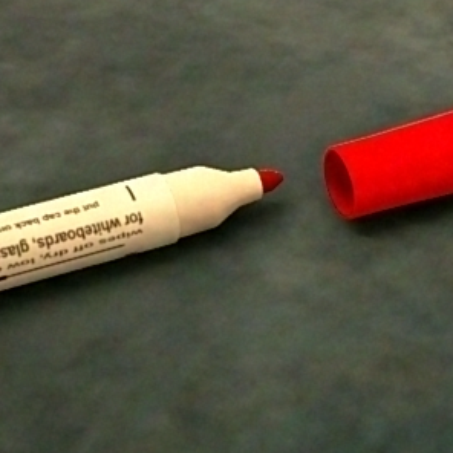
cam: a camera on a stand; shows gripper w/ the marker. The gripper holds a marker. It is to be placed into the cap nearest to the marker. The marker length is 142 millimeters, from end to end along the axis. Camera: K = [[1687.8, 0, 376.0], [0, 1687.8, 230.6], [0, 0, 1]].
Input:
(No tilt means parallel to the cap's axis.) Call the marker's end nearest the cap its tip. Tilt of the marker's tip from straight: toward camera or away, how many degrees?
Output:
Away, 1.7°
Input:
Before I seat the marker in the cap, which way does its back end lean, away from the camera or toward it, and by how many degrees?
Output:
Toward the camera, by 1.7 degrees.
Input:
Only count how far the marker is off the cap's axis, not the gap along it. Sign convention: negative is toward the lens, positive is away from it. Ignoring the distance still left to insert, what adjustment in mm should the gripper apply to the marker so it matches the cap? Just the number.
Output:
-8.7
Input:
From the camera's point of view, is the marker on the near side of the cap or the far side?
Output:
The far side.
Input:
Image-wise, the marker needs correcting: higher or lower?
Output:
Lower
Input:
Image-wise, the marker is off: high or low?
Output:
High
